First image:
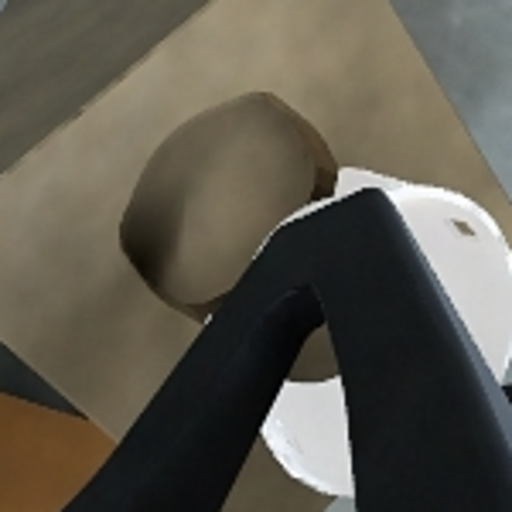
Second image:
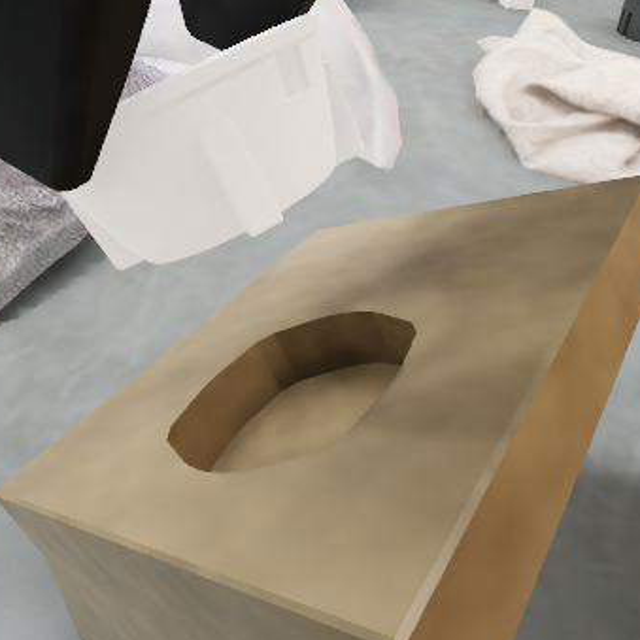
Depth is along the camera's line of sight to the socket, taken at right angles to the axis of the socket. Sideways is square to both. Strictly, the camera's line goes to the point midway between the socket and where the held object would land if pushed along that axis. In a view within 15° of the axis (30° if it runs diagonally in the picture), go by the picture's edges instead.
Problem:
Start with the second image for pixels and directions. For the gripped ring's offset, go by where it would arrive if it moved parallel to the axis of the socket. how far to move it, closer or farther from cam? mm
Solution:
closer, 1.9 mm
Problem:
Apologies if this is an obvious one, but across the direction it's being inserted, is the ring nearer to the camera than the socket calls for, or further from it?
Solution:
further
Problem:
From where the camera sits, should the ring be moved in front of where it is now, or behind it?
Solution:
in front
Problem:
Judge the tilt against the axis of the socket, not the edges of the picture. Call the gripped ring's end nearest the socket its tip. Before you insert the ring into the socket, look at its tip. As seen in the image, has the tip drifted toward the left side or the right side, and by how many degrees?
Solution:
The right side, 2 degrees
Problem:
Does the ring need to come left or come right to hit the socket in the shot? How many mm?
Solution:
Left, 4.9 mm
